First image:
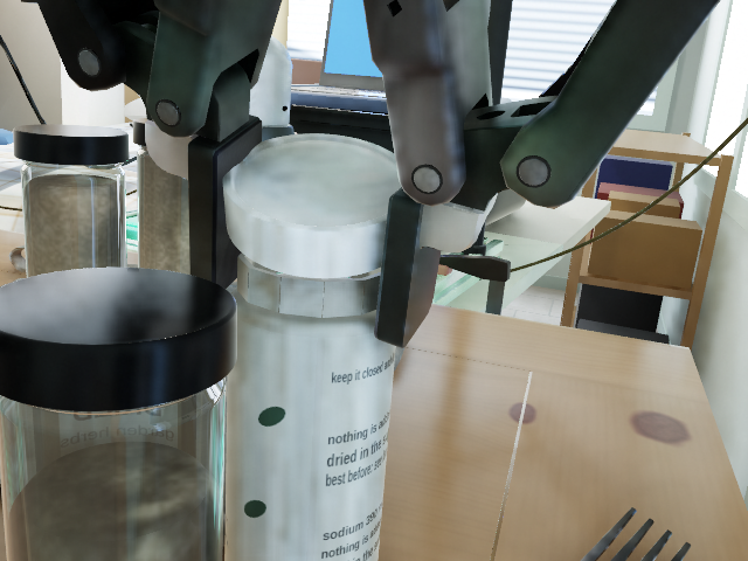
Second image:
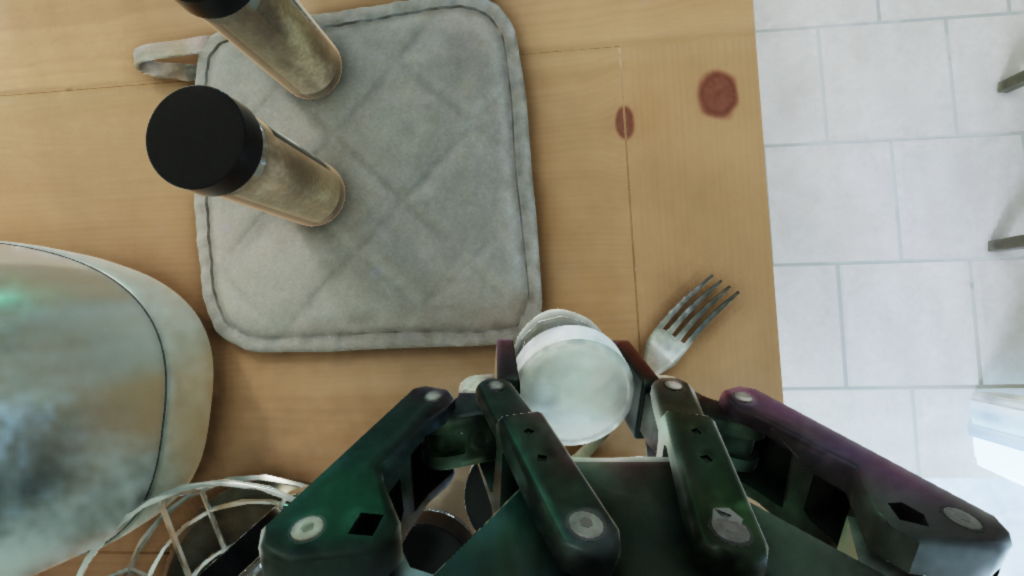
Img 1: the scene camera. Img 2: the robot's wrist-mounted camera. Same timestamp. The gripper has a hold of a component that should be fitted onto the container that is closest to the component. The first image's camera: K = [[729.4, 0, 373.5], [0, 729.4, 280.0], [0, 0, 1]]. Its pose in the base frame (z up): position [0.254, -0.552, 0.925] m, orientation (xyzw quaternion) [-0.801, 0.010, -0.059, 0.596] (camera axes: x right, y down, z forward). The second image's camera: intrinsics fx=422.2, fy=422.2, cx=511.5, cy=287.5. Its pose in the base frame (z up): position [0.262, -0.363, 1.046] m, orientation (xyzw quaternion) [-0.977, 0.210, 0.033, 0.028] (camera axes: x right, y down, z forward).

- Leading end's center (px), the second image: [568, 377]

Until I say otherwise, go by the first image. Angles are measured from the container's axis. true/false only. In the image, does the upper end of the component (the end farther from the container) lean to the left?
true

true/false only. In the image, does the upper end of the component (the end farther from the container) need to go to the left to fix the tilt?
false
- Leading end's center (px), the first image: [320, 222]
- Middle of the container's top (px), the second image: [562, 362]
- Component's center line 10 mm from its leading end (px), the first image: [321, 184]

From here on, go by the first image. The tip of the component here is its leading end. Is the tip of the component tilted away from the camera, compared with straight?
Yes

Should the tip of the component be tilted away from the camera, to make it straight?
No
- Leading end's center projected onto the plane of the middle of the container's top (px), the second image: [567, 373]

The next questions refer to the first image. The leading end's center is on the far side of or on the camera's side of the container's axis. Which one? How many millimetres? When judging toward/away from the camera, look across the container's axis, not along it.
Camera's side, 4.4 mm

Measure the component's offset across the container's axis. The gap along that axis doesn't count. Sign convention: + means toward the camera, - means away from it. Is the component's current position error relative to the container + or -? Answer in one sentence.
The error is +.
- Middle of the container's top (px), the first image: [316, 259]
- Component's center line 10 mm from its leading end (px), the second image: [573, 392]
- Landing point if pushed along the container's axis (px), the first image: [317, 264]
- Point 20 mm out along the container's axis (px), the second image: [564, 370]

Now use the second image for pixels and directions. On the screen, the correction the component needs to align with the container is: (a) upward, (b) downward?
(a) upward
